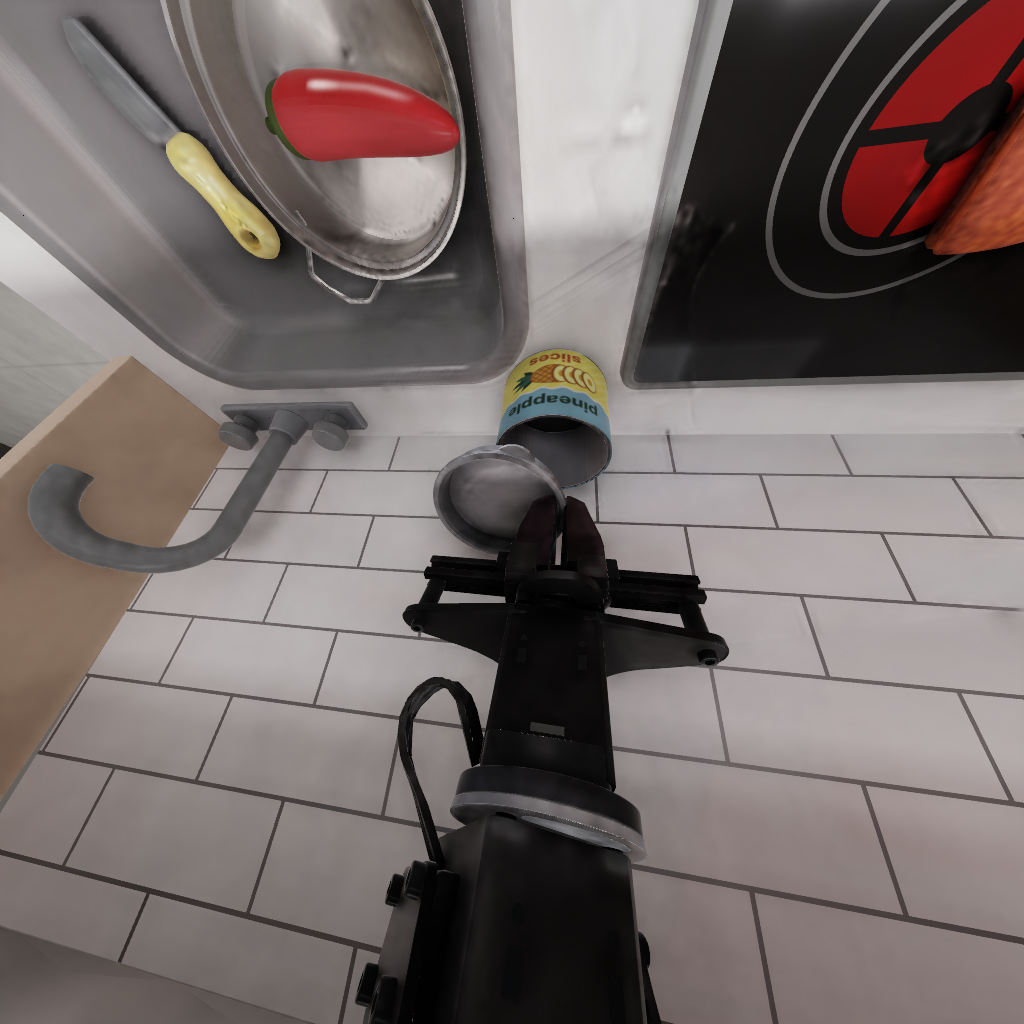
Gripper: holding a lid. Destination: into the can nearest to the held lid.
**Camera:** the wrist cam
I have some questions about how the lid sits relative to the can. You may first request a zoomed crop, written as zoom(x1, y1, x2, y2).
zoom(360, 340, 670, 650)
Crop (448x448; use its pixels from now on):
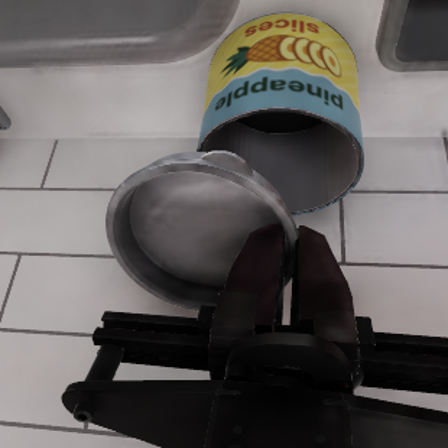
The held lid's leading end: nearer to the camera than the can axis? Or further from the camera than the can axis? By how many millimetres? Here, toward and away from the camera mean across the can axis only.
3 mm nearer
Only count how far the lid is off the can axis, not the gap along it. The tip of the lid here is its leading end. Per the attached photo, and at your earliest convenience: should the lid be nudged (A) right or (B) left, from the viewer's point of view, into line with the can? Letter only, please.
A
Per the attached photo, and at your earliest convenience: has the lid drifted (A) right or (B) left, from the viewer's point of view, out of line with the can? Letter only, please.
B
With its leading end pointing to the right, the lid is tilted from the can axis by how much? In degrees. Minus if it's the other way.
5
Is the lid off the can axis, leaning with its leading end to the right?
yes
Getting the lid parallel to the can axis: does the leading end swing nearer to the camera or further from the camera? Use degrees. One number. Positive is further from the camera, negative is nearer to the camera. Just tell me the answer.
-19
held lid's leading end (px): (206, 226)
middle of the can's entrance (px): (276, 170)
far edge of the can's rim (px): (268, 213)
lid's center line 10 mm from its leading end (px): (200, 245)
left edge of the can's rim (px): (198, 163)
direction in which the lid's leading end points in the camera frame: [0.17, -0.66, 0.73]
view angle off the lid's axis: 41°
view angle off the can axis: 51°
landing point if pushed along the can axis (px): (214, 160)
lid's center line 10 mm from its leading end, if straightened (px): (202, 251)
